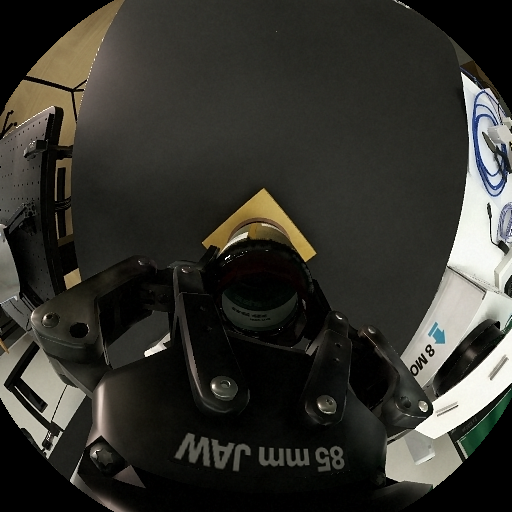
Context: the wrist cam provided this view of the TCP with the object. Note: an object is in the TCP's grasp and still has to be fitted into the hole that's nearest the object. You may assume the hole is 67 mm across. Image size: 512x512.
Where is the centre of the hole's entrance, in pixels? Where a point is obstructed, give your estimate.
(259, 250)
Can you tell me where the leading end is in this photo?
(259, 254)
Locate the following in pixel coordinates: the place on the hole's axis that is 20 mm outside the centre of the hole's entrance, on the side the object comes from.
(258, 255)
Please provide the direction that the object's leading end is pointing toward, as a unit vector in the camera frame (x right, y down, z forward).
[0.02, -0.27, 0.96]
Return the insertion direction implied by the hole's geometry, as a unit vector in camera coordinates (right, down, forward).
[0.05, -0.34, 0.94]
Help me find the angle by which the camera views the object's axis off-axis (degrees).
15°
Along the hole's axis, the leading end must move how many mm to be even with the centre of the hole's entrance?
Hard to tell at this size: roughly 26 to 50 mm. A closer look would help.
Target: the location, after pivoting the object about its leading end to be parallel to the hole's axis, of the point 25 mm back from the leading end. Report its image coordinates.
(258, 264)
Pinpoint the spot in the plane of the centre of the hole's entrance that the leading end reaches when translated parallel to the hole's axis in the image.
(260, 245)
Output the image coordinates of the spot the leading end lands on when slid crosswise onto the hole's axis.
(258, 259)
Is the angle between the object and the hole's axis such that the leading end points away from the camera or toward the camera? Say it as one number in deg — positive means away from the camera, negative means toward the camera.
4
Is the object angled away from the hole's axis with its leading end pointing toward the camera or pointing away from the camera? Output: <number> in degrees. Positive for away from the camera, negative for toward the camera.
4
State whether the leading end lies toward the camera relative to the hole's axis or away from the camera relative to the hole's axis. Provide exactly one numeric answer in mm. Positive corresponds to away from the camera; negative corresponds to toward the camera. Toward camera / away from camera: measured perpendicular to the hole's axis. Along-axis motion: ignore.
-5.8
